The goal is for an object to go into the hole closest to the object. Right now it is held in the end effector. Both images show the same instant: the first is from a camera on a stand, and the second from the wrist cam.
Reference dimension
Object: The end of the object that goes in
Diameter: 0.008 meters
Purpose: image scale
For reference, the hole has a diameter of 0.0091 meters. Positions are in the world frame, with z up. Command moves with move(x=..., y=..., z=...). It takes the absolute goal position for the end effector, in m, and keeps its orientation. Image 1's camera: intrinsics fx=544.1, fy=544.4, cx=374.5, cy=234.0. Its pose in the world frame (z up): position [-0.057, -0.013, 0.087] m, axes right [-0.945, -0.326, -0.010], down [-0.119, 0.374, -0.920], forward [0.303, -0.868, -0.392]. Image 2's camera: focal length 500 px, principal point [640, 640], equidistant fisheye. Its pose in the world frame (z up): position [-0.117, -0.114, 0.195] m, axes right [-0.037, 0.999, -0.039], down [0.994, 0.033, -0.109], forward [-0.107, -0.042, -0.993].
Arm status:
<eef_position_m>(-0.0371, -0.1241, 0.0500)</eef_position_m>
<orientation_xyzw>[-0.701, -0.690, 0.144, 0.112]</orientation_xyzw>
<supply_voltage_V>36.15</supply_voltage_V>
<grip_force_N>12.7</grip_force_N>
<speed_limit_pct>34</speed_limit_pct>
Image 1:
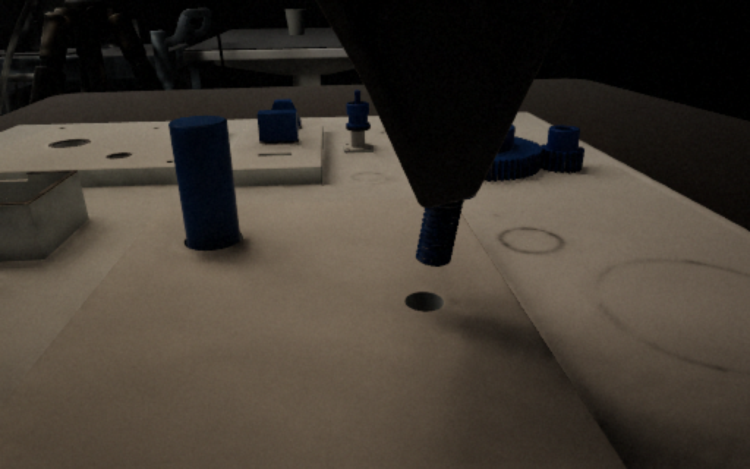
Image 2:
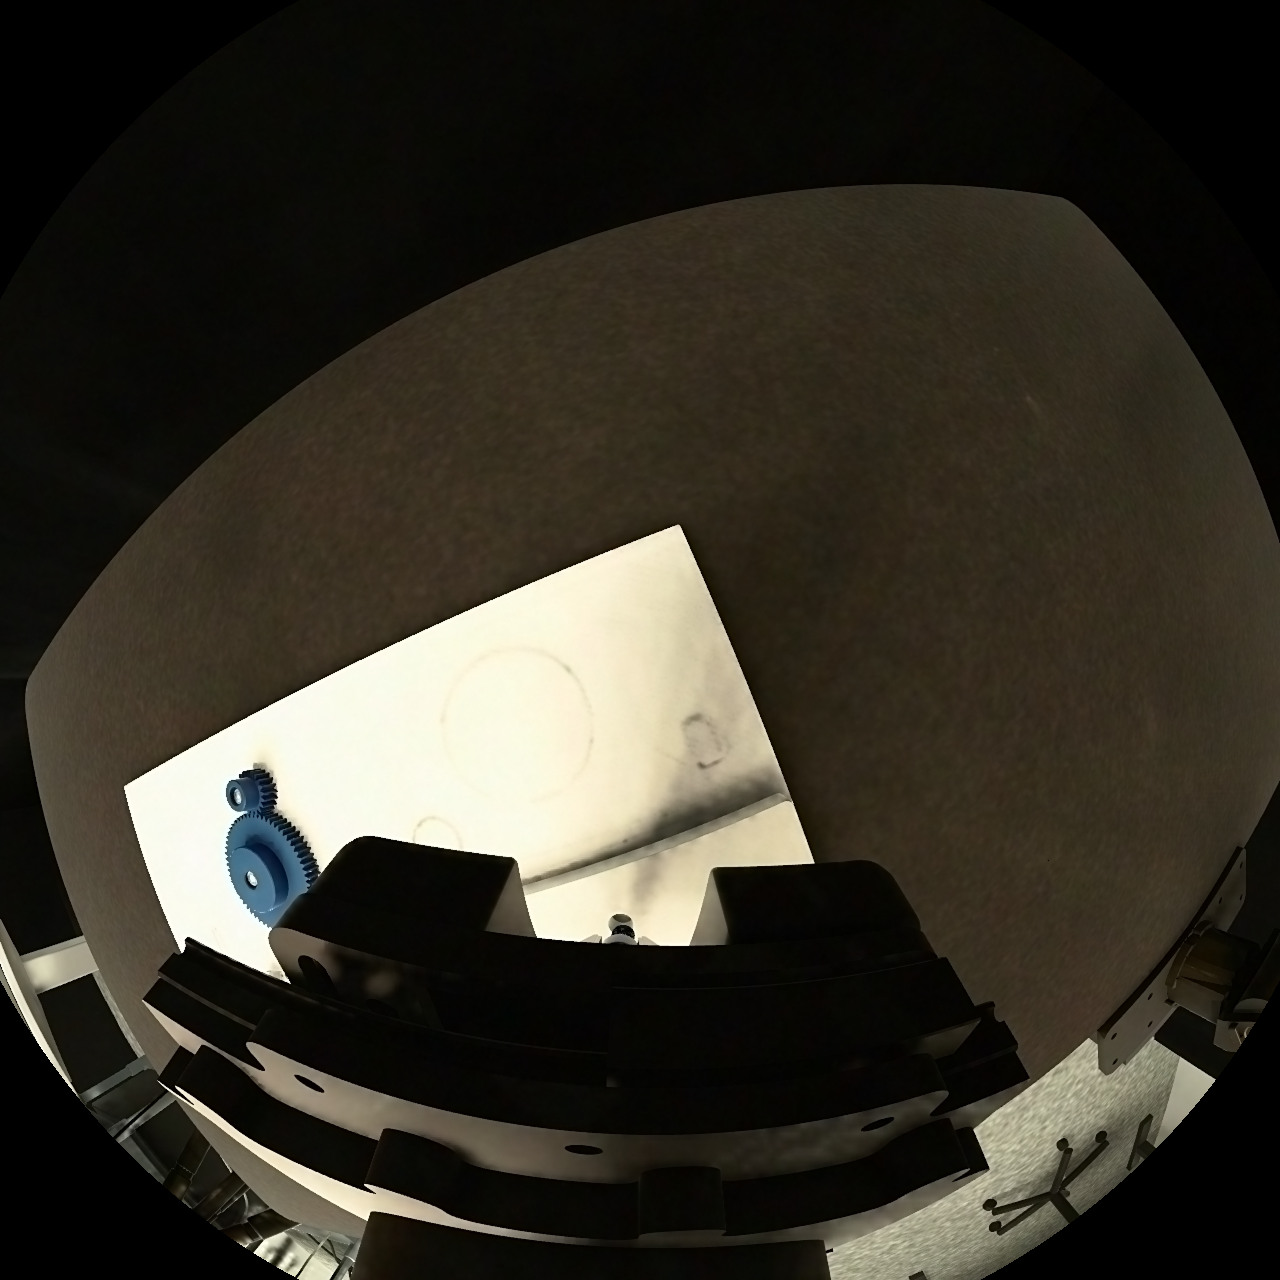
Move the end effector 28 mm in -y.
move(x=-0.0371, y=-0.1521, z=0.0500)
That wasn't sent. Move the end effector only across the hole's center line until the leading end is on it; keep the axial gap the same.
move(x=-0.0350, y=-0.1259, z=0.0500)
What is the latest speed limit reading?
34%
